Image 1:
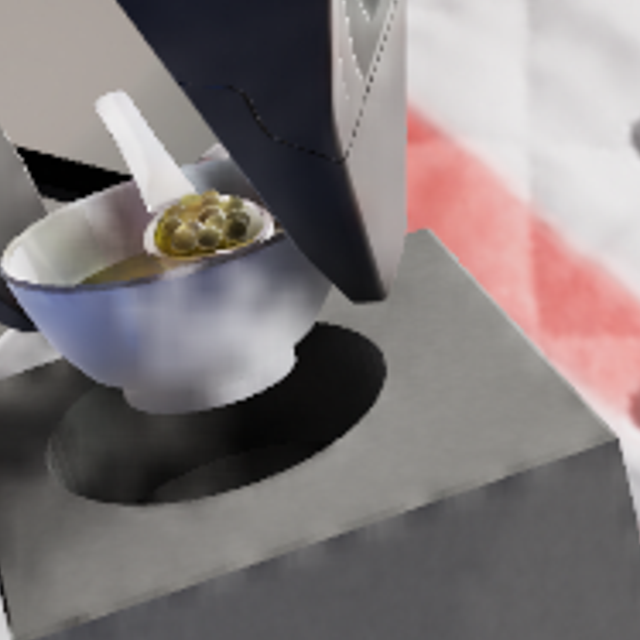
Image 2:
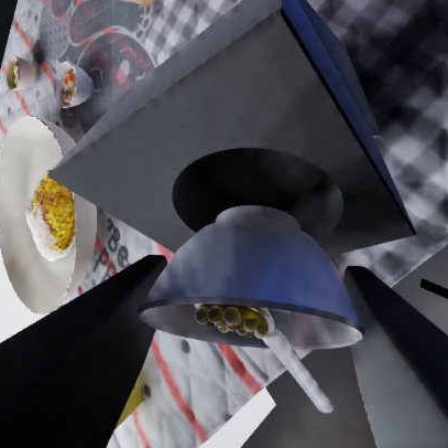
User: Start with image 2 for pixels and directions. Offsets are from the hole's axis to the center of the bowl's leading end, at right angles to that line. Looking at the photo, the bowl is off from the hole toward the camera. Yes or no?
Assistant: No
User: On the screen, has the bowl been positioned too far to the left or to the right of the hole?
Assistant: It has been positioned too far to the right.
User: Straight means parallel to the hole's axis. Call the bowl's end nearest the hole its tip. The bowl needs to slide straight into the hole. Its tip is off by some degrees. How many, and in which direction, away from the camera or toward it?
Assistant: 6 degrees, toward the camera.
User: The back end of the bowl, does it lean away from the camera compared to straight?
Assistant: Yes
